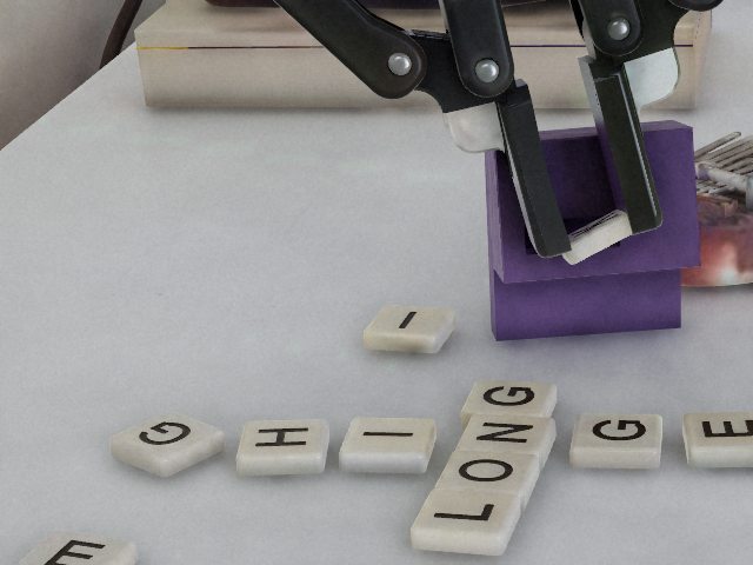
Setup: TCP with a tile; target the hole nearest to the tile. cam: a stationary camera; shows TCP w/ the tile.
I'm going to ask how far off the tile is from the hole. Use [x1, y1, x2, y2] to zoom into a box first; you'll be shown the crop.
[450, 120, 690, 360]
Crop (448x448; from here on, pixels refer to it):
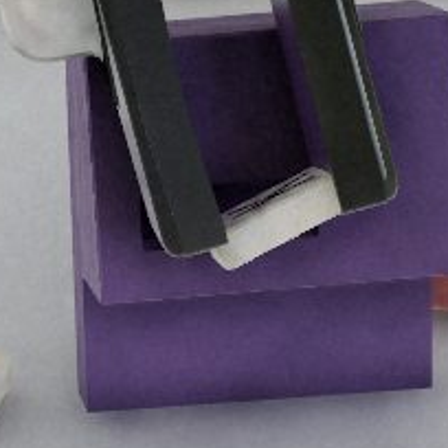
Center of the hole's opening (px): [229, 214]
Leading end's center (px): [273, 207]
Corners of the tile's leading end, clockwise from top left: [196, 226], [333, 154], [351, 187], [214, 259]
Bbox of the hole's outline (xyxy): [138, 175, 319, 252]
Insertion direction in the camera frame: [-0.03, -0.14, 0.99]
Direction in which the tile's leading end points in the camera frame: [0.00, -0.09, 1.00]

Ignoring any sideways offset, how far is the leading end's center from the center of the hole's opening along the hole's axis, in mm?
Hard to tell from nearly end-on: probably 0 to 18 mm. A side view would help.
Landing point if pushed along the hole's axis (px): [271, 204]

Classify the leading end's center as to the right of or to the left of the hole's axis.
Right

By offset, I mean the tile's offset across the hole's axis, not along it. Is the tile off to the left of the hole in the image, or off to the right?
It's off to the right.

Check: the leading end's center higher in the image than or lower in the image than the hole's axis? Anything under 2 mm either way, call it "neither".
neither

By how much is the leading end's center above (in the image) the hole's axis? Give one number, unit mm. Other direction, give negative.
1.1

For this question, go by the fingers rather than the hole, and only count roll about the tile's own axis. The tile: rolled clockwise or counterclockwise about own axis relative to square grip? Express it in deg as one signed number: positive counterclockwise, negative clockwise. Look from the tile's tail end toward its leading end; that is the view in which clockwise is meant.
12

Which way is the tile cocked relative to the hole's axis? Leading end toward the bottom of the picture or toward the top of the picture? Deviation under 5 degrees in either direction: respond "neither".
neither

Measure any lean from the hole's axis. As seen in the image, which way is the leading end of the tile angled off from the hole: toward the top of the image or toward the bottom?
bottom

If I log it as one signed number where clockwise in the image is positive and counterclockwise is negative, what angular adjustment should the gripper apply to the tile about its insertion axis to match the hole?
23°

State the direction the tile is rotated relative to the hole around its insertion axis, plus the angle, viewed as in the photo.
counterclockwise, 23°

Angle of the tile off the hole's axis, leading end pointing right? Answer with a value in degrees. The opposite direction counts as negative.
2

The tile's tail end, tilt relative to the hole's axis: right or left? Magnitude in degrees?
2 degrees left
